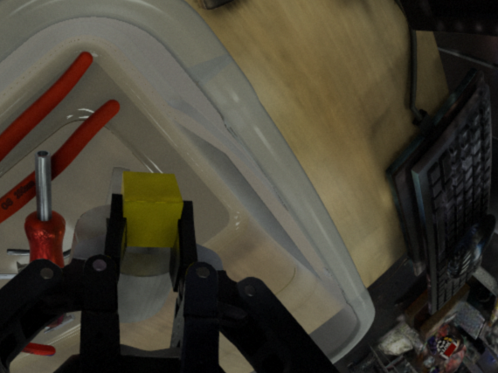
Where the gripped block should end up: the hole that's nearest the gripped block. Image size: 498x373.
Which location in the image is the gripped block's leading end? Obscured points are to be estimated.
(145, 230)
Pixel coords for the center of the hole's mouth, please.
(131, 236)
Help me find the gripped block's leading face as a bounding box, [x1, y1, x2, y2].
[118, 213, 174, 247]
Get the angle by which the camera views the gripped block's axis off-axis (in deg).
52°
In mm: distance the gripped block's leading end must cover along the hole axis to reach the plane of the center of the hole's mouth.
12.7 mm
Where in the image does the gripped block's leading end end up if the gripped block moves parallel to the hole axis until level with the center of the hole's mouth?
(139, 249)
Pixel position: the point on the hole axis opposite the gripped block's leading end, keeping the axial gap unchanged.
(137, 216)
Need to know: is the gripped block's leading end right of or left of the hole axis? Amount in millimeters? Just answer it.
Right, 5.6 mm
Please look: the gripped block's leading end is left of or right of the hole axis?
Right
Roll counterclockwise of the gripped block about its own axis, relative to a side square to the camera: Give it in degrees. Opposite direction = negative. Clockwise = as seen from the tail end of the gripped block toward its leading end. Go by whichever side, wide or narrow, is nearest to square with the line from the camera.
+10
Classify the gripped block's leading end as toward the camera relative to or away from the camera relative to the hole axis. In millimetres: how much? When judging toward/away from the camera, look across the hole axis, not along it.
Toward, 9.2 mm
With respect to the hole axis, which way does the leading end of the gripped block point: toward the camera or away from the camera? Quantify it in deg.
Away, 2°
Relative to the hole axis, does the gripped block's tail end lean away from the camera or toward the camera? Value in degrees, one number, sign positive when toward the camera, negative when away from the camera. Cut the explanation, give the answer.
+2
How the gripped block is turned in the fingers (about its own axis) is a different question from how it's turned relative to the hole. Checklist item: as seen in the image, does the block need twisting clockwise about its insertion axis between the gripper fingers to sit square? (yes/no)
Yes
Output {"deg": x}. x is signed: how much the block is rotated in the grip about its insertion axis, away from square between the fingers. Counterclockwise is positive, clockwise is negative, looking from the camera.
{"deg": 5}
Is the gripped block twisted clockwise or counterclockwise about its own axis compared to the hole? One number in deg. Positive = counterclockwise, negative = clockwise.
-2
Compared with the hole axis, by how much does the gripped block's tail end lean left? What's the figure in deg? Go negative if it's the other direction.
+7
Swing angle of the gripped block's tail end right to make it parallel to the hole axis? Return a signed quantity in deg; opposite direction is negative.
+7
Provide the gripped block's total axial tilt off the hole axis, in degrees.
7°
